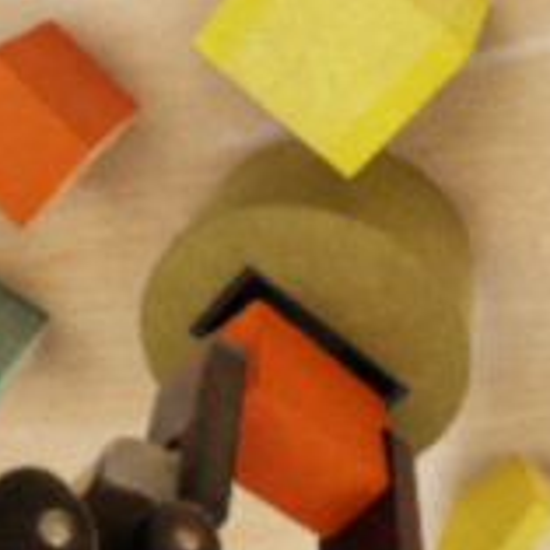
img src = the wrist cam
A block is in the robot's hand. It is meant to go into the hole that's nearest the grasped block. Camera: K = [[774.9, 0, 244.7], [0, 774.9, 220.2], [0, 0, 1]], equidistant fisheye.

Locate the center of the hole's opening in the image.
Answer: [297, 361]
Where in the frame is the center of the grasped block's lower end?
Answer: [291, 373]
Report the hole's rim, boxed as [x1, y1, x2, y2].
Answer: [198, 274, 399, 437]
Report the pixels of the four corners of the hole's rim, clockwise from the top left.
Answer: [253, 274], [399, 387], [336, 437], [198, 334]
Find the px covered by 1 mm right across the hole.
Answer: 4.8
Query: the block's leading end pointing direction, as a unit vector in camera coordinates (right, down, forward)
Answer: [0.06, -0.50, 0.86]
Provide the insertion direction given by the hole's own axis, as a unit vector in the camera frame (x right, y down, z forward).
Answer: [0.28, -0.44, 0.85]
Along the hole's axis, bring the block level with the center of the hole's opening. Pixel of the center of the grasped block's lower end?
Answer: [296, 360]
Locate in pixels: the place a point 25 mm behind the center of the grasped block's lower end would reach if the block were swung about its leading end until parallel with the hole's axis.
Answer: [259, 457]
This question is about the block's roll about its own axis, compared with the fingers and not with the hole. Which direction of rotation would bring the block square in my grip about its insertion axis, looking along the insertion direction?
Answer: Counterclockwise
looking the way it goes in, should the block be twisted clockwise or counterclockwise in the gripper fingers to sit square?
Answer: counterclockwise
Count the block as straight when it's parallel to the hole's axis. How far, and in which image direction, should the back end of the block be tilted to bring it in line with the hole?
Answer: 13.1° to the left
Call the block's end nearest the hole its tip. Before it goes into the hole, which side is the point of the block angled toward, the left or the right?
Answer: It's angled toward the left.
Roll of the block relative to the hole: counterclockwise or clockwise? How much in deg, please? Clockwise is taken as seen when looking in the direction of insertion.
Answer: Clockwise, 9.1 degrees
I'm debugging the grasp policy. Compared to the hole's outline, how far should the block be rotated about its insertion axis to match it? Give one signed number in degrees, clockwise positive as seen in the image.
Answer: -9.1°
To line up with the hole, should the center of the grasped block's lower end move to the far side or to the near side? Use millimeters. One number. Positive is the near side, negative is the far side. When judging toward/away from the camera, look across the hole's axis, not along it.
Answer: -0.3
